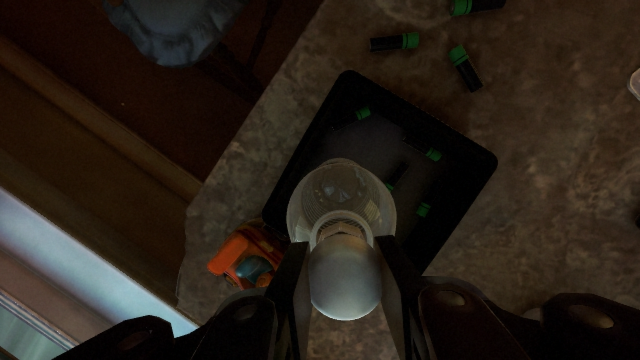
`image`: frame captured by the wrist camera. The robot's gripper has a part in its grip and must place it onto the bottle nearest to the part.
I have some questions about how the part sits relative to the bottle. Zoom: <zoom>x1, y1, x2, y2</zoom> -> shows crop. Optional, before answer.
<zoom>290, 200, 410, 320</zoom>
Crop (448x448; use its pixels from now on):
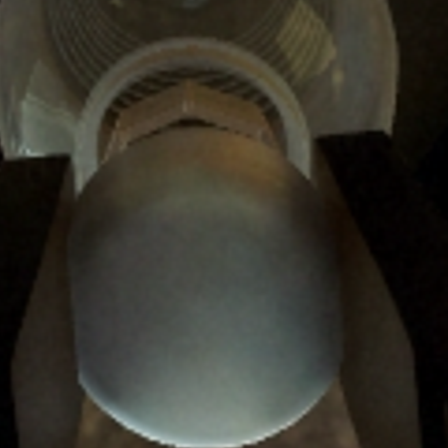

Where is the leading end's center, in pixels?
[198, 259]

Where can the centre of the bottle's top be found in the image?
[193, 201]

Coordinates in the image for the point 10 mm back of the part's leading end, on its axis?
[203, 312]

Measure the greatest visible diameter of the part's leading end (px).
275 px

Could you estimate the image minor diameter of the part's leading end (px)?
259 px

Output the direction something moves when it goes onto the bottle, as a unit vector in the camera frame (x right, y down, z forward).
[0.07, -0.12, 0.99]

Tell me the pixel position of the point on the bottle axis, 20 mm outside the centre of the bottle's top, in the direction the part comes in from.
[197, 301]

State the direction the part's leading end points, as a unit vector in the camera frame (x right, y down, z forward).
[0.05, -0.11, 0.99]

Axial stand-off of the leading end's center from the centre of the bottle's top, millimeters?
6.9 mm

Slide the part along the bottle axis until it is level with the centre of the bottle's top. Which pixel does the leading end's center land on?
[197, 228]

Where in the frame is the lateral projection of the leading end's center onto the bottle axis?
[194, 230]

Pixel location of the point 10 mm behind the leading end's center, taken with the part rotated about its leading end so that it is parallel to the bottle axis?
[201, 314]

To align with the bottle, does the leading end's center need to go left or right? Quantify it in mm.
left, 0.3 mm

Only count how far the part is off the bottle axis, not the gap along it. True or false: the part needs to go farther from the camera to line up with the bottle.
False

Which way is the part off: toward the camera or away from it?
Away from the camera, 3.0 mm.

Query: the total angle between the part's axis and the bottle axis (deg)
1.3°
